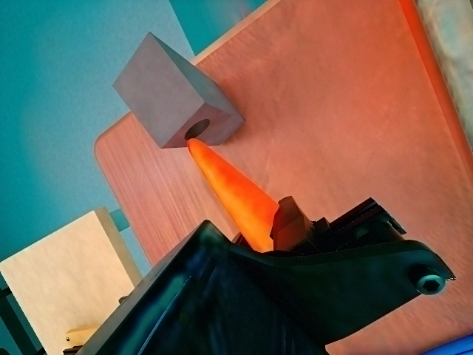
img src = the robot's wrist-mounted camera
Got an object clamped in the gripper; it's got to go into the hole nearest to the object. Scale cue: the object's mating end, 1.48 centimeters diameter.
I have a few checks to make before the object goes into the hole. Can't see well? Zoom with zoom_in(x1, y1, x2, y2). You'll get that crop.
zoom_in(150, 100, 290, 240)
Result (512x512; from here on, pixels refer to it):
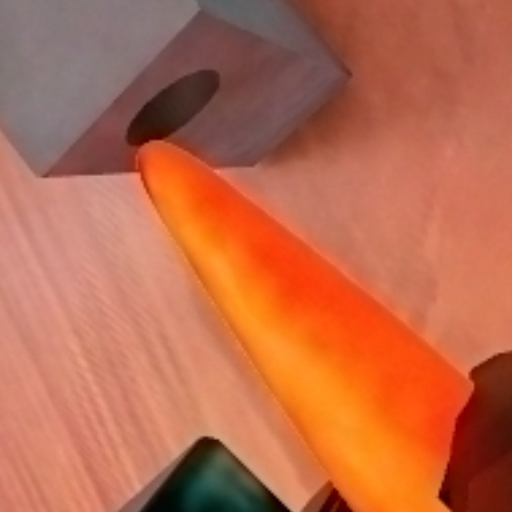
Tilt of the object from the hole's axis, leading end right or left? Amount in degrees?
Left, 4 degrees
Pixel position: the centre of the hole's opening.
(174, 109)
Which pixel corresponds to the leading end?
(144, 146)
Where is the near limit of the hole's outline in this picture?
(161, 90)
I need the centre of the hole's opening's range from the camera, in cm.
11.8 cm
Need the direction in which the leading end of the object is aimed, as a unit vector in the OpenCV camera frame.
[-0.67, -0.74, 0.04]
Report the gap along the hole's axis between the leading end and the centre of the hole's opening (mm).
2.1 mm
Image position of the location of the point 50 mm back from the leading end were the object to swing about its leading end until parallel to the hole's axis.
(336, 392)
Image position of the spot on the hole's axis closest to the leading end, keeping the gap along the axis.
(182, 119)
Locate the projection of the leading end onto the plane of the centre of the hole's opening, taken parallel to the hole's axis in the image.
(136, 136)
